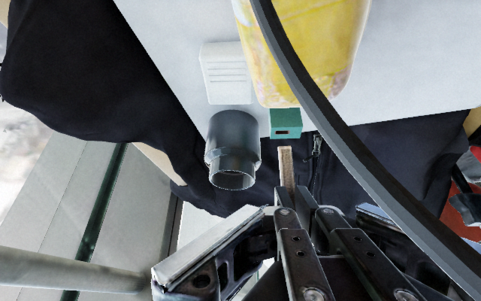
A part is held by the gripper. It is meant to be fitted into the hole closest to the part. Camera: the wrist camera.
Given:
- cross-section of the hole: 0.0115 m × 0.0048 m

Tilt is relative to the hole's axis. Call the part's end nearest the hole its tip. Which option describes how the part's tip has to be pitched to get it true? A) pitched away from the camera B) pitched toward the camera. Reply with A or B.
A
